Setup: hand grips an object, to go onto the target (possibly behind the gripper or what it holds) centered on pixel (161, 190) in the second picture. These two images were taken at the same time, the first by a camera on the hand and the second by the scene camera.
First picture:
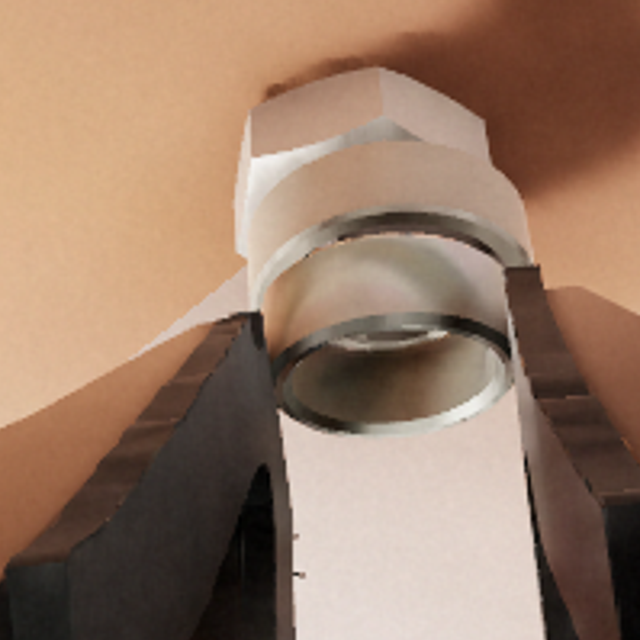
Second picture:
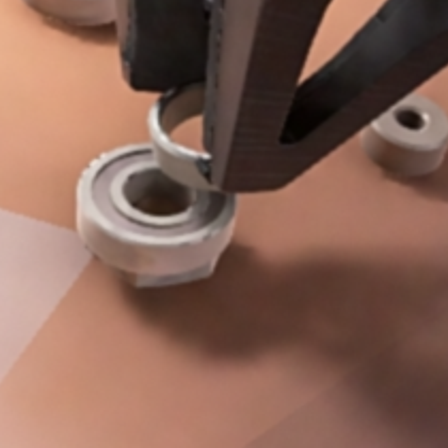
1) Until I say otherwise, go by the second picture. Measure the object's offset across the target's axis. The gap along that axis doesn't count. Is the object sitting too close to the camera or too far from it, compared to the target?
Too far
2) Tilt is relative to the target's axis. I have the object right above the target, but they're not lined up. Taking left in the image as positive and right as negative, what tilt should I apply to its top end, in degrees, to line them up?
-8°
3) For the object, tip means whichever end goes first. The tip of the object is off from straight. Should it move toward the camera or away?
toward
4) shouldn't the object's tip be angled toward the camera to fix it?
yes
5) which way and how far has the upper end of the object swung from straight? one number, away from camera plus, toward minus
-5°
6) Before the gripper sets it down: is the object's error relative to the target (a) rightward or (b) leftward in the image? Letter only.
a
